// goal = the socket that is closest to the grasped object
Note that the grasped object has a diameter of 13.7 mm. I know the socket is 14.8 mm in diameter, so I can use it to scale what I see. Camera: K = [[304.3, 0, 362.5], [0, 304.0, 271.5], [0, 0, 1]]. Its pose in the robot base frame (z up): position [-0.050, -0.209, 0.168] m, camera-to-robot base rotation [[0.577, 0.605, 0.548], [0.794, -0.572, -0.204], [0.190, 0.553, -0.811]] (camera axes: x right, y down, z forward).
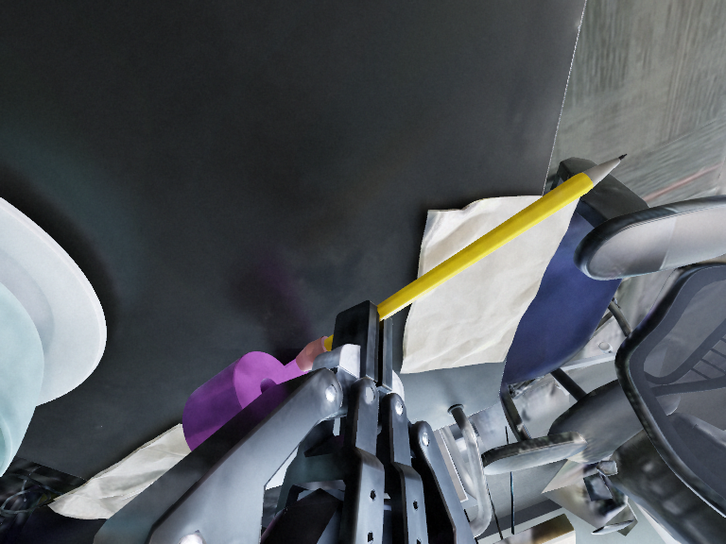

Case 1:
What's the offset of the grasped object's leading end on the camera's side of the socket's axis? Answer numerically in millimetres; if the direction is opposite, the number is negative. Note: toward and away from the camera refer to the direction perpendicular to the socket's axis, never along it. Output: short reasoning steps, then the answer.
Leading end at (299, 365), socket at (270, 390)
Gap along the axis ≈ 23.2 mm
Pushed straight in, it lands at (267, 386)
Its miss has a component of 0.5 px towards the camera
Scale that way ≈ 1.2 px/mm
Offset = 0.5 / 1.2 = 0.4 mm
Answer: 0.4
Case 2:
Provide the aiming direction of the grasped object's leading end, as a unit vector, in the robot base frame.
[0.09, -0.99, -0.13]
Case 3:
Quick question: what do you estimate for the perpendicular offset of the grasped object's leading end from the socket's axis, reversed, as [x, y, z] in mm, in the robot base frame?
[2.3, 0.0, 1.5]
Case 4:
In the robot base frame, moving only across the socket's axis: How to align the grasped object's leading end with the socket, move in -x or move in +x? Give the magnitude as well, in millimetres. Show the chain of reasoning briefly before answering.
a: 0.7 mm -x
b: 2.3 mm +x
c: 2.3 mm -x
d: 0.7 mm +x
Move down in the image ≈ 2.8 mm, along [0.74, 0.00, 0.68]
Move away from the camera ≈ 0.4 mm, along [0.68, 0.00, -0.74]
x: 2.8 × 0.74 + 0.4 × 0.68 = 2.3 mm
Answer: b
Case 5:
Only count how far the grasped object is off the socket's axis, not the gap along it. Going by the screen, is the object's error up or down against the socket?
The error is up on the screen.
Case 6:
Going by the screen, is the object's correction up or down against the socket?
The correction is down on the screen.
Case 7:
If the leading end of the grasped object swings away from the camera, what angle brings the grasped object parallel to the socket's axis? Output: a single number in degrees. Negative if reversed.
-9
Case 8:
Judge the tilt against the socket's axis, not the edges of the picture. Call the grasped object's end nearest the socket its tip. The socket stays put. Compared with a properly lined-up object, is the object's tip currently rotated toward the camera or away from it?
The tip is rotated 9° away from the camera.
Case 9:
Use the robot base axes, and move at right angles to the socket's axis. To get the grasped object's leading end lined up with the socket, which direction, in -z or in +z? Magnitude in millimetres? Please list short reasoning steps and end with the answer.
Move down in the image ≈ 2.8 mm, along [0.74, 0.00, 0.68]
Move away from the camera ≈ 0.4 mm, along [0.68, 0.00, -0.74]
z: 2.8 × 0.68 + 0.4 × -0.74 = 1.6 mm
Answer: 1.6 mm +z
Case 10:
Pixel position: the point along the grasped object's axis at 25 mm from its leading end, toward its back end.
(332, 343)
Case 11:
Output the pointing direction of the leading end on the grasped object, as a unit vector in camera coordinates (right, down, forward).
[-0.76, 0.55, 0.36]
